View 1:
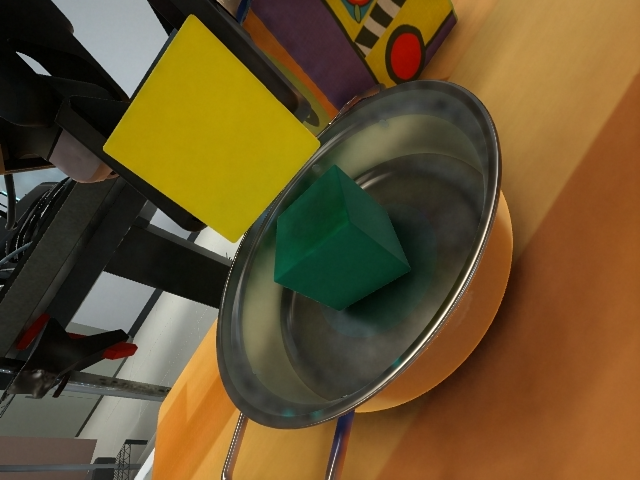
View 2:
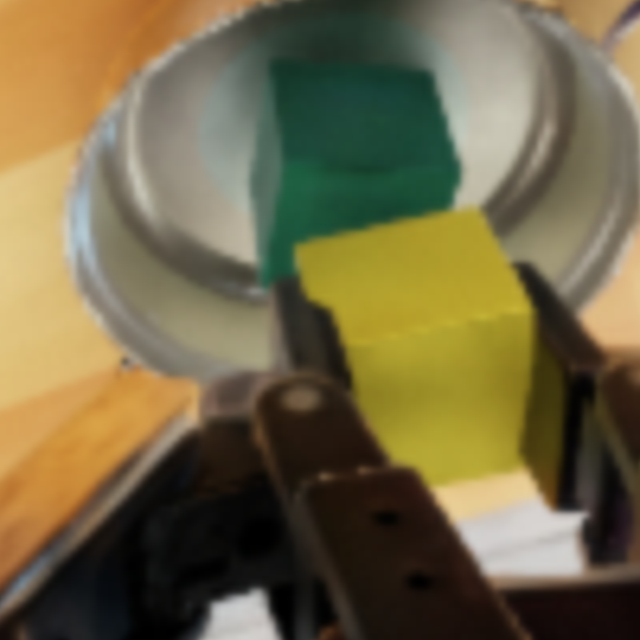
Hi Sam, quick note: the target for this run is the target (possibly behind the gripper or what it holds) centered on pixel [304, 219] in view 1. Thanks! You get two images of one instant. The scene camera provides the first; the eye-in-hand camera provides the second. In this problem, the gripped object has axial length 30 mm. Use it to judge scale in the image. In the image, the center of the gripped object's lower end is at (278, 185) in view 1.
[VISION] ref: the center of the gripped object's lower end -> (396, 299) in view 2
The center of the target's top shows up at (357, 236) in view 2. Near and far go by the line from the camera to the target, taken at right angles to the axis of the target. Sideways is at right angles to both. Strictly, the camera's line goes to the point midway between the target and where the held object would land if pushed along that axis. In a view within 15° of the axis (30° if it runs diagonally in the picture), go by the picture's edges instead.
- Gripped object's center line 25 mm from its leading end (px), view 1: (193, 112)
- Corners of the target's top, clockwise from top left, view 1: (276, 217), (334, 162), (349, 222), (271, 282)
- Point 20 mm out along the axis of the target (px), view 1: (247, 181)
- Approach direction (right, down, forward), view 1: [0.71, 0.46, 0.53]
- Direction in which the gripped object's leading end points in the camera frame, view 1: [0.72, 0.60, 0.34]
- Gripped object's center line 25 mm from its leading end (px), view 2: (429, 393)
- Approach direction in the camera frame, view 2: [-0.06, -0.74, 0.67]
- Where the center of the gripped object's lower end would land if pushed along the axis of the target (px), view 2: (383, 241)
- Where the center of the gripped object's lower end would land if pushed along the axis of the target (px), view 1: (315, 212)

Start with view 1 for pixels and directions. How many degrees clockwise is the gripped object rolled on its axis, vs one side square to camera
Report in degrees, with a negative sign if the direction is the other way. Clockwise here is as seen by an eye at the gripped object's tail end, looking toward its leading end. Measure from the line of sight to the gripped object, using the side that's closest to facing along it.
8.9

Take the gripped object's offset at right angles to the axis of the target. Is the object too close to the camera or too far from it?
Too close

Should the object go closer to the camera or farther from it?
Farther

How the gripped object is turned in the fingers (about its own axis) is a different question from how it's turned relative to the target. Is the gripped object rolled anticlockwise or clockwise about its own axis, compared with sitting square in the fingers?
Anticlockwise

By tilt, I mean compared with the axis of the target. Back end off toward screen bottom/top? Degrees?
Toward screen top, 5.8°

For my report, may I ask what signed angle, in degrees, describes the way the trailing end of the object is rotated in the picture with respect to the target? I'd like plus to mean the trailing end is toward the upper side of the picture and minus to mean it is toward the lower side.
+5.8°

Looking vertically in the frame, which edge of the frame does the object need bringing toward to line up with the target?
The bottom edge

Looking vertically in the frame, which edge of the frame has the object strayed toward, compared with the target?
The top edge

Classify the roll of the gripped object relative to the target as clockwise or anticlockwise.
Anticlockwise

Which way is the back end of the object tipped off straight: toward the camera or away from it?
The back end is tipped away from the camera.

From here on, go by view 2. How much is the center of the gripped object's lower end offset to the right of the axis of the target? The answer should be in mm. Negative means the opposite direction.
4.1

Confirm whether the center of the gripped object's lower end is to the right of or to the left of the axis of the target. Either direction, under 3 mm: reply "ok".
Right
